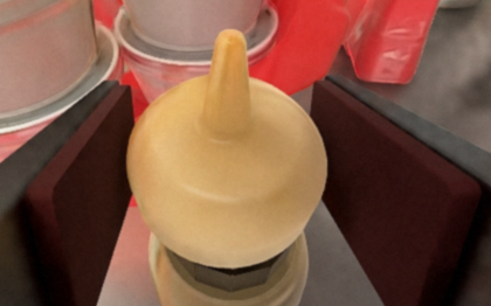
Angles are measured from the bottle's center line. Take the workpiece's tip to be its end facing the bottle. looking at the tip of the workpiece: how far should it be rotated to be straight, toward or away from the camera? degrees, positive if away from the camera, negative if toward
-4°
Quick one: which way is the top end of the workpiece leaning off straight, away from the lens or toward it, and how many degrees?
Toward the lens, 4°
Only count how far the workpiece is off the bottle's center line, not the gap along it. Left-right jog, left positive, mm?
-2.3 mm
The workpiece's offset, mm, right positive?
-2.3 mm
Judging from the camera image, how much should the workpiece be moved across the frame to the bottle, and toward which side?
2.3 mm toward the right
